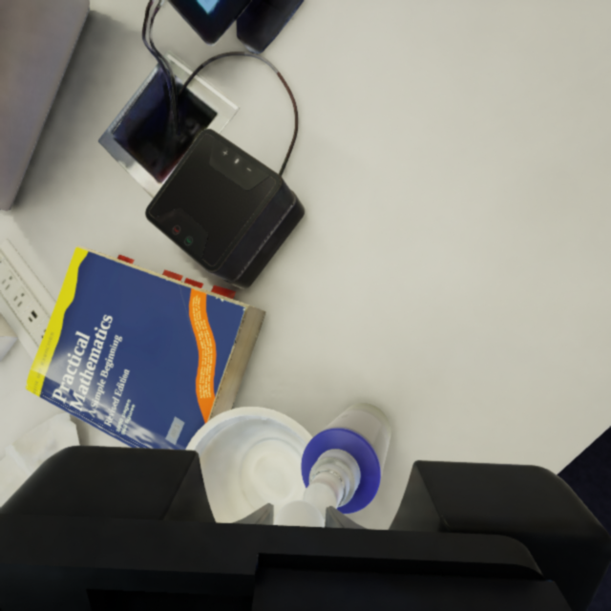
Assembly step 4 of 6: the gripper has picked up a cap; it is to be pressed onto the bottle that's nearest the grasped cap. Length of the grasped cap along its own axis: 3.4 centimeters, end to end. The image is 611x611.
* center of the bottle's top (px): (319, 501)
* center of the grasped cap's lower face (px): (299, 528)
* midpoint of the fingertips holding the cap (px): (298, 514)
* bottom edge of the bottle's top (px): (319, 520)
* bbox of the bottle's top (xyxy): [302, 482, 336, 520]
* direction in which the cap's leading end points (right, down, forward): [0.00, 0.26, 0.97]
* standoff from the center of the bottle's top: 23 mm
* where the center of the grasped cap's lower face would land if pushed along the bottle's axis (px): (312, 507)

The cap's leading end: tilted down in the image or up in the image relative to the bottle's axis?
down

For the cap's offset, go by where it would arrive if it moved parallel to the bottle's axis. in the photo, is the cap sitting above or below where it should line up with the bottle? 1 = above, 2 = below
2

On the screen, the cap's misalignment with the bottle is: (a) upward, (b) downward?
(b) downward

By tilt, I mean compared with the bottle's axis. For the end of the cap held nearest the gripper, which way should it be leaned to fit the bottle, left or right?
left

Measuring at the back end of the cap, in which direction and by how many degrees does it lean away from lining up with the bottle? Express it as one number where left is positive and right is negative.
-16°
